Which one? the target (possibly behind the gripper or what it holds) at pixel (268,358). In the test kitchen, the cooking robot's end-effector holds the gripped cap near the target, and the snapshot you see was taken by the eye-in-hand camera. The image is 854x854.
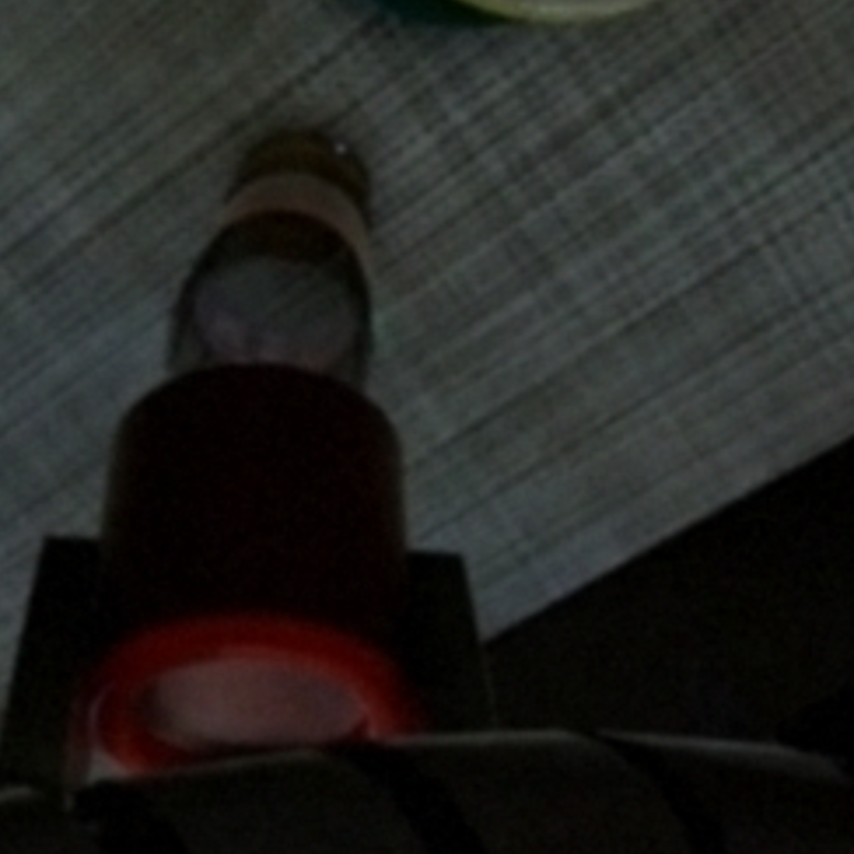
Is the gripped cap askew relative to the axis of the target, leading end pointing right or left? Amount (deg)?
Left, 7 deg

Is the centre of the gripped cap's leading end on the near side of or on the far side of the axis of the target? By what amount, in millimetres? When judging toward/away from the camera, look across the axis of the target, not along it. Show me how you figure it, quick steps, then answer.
Leading end at (255, 467), target at (268, 358)
Gap along the axis ≈ 38.3 mm
Pushed straight on, it lands at (271, 372)
Its miss has a component of 13.5 px to the far side
Scale that way ≈ 6.05 px/mm
Offset = 13.5 / 6.05 = 2.2 mm
=> Far side, 2.2 mm

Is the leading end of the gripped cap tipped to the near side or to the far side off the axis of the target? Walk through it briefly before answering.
Leading end at (255, 467)
30 mm back along its center line: (253, 665)
If it were straight, that would be at (237, 575)
The difference has a component of 99.4 px to the far side
At about 7.83 px/mm, that's 99.4 / 7.83 = 12.7 mm
Its tail end leans asin(12.7 / 30) = 25° that way, so its leading end points to the near side
=> Near side

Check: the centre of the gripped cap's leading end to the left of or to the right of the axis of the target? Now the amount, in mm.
Right, 0.8 mm

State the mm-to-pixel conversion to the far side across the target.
6.1

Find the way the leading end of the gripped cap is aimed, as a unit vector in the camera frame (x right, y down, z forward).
[0.02, -0.74, 0.67]

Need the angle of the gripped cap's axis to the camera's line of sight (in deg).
49 deg

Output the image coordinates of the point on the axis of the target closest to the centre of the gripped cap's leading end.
(251, 451)

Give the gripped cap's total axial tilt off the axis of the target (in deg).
26 deg
